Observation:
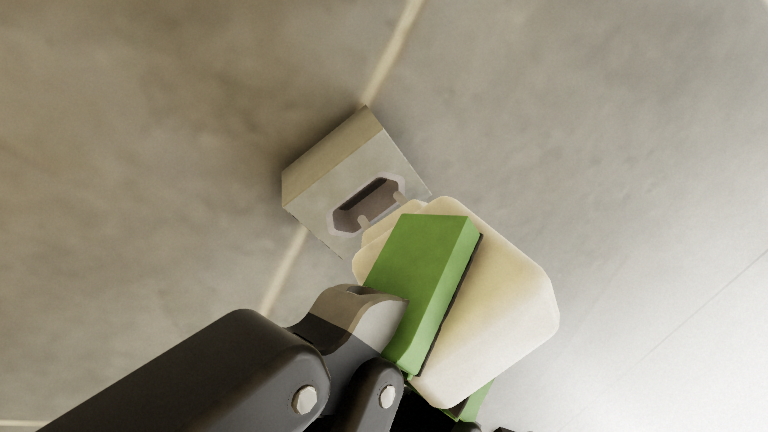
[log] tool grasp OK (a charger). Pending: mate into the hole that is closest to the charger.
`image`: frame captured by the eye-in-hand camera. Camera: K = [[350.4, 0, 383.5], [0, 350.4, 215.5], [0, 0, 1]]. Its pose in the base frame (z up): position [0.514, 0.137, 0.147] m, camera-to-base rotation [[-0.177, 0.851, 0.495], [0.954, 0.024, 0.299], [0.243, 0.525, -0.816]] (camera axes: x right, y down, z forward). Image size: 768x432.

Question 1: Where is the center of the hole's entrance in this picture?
(365, 206)
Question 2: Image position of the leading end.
(379, 206)
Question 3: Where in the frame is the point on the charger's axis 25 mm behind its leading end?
(402, 236)
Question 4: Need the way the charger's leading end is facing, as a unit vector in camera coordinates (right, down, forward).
[-0.35, -0.45, 0.82]
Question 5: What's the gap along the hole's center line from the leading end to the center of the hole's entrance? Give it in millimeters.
3 mm
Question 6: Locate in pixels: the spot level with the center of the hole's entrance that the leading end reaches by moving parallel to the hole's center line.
(378, 203)
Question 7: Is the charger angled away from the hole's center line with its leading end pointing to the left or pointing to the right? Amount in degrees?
7° left
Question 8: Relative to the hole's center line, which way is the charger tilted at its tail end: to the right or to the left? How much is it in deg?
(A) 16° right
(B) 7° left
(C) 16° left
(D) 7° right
D
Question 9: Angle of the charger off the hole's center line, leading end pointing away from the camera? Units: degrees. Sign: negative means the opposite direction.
1
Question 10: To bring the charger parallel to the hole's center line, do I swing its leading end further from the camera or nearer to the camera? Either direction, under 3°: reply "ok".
ok
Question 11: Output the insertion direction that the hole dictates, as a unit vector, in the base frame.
[0.00, 0.00, -1.00]
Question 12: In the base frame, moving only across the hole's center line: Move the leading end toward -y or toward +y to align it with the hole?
-y
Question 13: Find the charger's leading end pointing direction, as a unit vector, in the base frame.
[0.08, -0.10, -0.99]
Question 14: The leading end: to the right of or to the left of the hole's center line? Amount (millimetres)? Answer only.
5 mm right
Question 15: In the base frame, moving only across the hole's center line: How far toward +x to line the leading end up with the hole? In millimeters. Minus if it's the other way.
1
